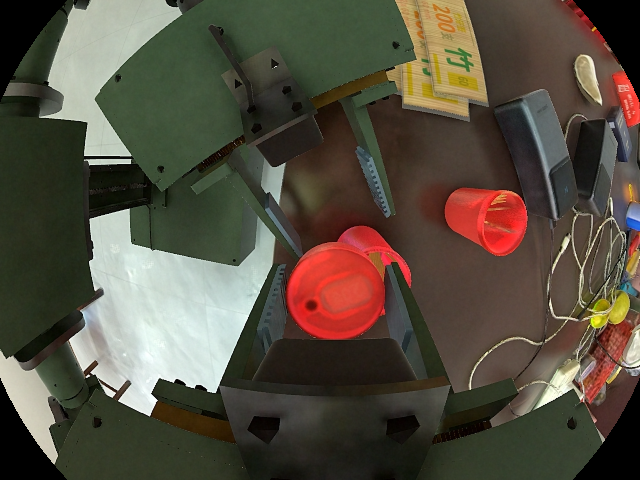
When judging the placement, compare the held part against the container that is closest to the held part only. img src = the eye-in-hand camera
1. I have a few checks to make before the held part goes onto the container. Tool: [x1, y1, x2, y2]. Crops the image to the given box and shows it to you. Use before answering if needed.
[220, 150, 450, 380]
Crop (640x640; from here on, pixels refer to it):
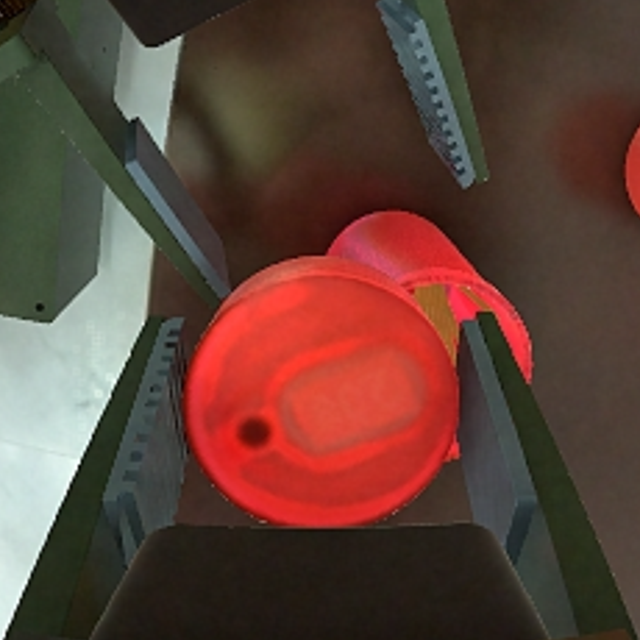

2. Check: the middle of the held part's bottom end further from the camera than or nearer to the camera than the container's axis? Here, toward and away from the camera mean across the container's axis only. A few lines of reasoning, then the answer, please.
Leading end at (320, 376), container at (433, 376)
Gap along the axis ≈ 8.5 mm
Pushed straight on, it lands at (319, 360)
Its miss has a component of 45.4 px nearer to the camera
Scale that way ≈ 3.99 px/mm
Offset = 45.4 / 3.99 = 11.4 mm
Answer: nearer

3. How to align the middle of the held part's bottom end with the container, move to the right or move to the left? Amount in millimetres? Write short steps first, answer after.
Leading end at (320, 376), container at (433, 376)
Gap along the axis ≈ 8.5 mm
Pushed straight on, it lands at (319, 360)
Its miss has a component of 106.6 px to the left
Scale that way ≈ 4.46 px/mm
Offset = 106.6 / 4.46 = 23.9 mm
Answer: 23.9 mm right

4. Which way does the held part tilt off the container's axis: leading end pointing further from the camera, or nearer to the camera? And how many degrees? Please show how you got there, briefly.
If it were straight, the held part would be seen about 26° from end-on
It's seen about 17° from end-on
Its tail end leans 26 - 17 = 9° nearer to the camera, so its leading end points further from the camera
Answer: 9° further

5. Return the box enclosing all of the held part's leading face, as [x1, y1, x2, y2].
[200, 255, 441, 485]

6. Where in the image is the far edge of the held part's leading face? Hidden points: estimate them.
(349, 482)

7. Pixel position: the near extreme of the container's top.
(411, 279)

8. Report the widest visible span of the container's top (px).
207

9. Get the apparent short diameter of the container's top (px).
182

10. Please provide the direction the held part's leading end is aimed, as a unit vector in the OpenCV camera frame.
[0.06, -0.11, 0.99]

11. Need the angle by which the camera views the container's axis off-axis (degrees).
28

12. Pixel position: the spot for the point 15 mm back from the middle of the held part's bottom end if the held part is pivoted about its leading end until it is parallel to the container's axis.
(322, 410)
